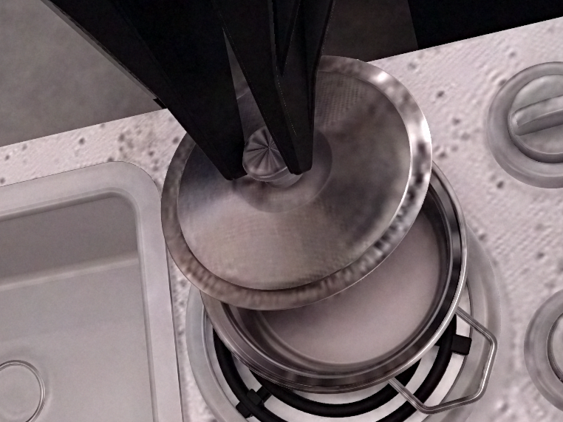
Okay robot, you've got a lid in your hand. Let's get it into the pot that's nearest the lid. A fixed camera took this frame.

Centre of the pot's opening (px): (326, 252)
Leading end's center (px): (289, 175)
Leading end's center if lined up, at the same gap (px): (303, 232)
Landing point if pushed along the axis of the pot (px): (314, 202)
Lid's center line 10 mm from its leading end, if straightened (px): (280, 166)
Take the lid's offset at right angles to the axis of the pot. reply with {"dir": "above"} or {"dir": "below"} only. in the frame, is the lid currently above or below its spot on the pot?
{"dir": "above"}
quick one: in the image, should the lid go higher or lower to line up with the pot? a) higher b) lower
b
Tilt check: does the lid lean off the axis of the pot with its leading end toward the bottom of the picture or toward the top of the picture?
Down
